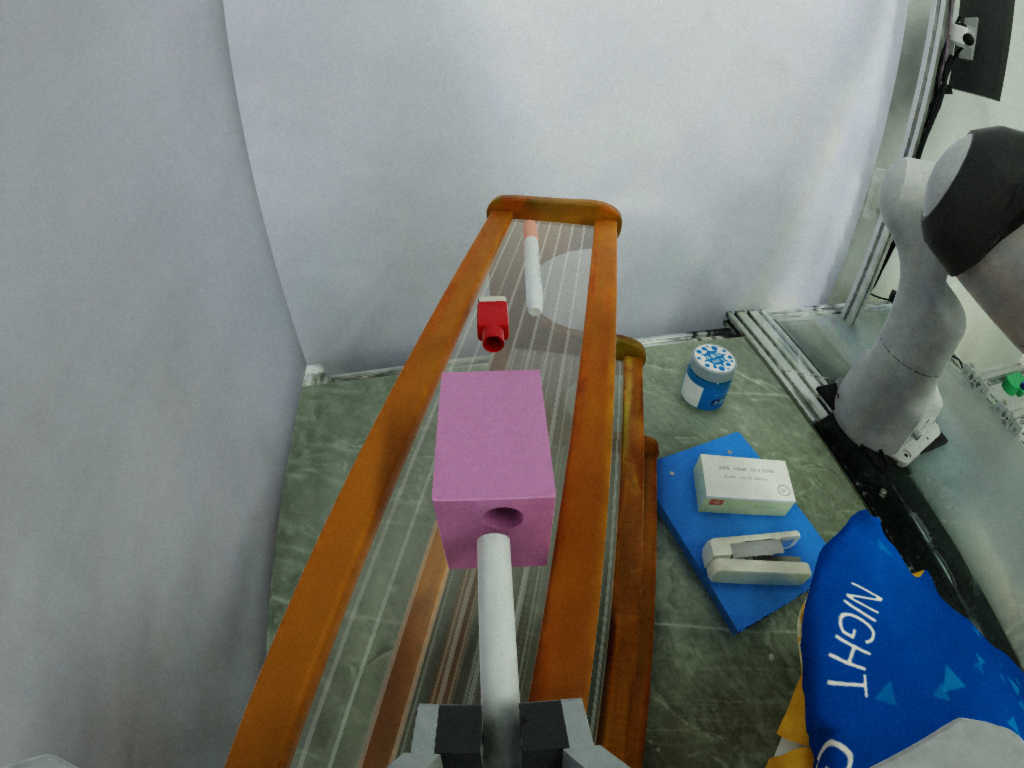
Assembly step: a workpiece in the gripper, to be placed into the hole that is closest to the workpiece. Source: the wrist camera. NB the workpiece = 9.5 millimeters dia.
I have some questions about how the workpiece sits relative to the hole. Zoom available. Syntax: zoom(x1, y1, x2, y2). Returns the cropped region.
zoom(400, 460, 600, 660)
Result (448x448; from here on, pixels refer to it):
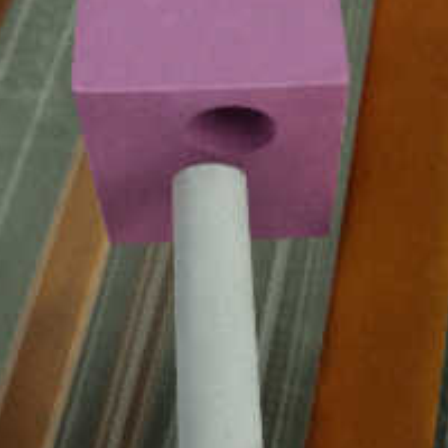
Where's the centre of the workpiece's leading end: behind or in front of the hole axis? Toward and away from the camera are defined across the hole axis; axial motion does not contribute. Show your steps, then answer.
Leading end at [209, 181], hole at [229, 131]
Gap along the axis ≈ 6.8 mm
Pushed straight in, it lands at [208, 138]
Its miss has a component of 6.0 px away from the viewer
Scale that way ≈ 3.87 px/mm
Offset = 6.0 / 3.87 = 1.6 mm
=> Behind
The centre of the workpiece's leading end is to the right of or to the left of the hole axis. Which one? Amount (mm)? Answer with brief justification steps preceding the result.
Leading end at [209, 181], hole at [229, 131]
Gap along the axis ≈ 6.8 mm
Pushed straight in, it lands at [208, 138]
Its miss has a component of 21.6 px to the left
Scale that way ≈ 7.51 px/mm
Offset = 21.6 / 7.51 = 2.9 mm
=> Left, 2.9 mm
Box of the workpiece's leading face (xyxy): [172, 163, 246, 198]
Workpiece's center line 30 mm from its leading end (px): [218, 399]
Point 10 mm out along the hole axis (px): [232, 197]
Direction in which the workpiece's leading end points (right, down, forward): [-0.05, -0.68, 0.73]
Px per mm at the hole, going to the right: 7.5
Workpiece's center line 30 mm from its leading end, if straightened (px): [216, 399]
